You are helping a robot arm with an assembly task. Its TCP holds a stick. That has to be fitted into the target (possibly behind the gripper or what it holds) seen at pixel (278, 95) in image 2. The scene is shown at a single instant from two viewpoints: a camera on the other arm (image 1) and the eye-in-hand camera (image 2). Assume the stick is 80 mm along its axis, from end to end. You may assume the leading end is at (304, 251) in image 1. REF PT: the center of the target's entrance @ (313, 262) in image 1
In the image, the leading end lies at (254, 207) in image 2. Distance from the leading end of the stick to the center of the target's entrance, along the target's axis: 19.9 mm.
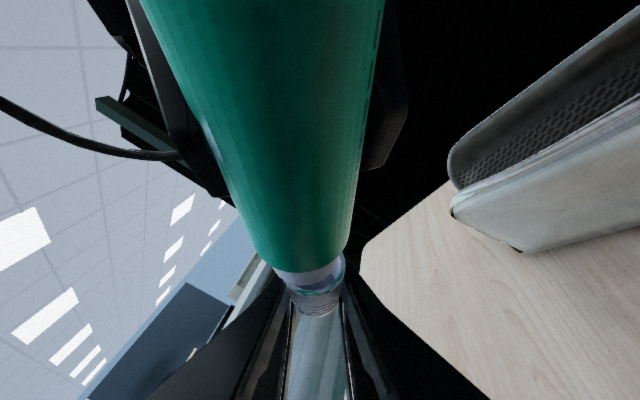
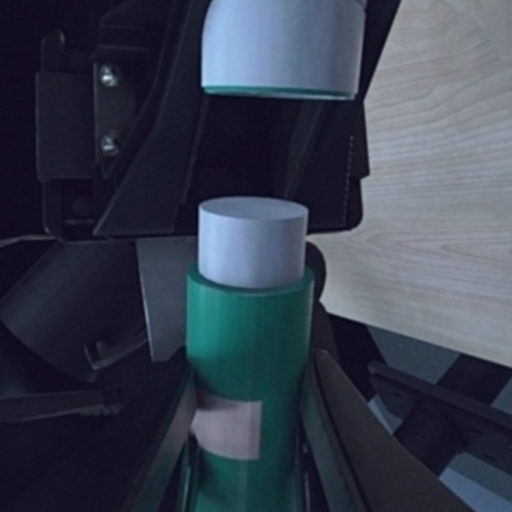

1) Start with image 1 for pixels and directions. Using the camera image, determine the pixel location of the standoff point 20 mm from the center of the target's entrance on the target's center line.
(310, 232)
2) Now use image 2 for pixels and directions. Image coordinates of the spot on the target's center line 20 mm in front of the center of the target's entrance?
(272, 215)
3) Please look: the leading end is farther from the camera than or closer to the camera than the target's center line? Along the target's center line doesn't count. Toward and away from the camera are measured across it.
Farther
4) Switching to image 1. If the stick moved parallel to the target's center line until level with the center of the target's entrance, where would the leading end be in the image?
(308, 278)
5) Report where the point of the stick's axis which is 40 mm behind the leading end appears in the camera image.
(287, 123)
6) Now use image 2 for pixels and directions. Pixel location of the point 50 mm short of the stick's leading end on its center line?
(243, 440)
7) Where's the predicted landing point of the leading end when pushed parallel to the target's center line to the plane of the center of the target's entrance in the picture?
(259, 95)
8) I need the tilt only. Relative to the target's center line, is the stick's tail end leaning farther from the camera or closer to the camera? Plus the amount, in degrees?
0°
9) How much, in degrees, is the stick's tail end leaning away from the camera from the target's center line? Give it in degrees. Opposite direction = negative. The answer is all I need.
0
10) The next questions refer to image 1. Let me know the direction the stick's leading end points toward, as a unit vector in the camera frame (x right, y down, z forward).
[0.01, 0.67, 0.74]
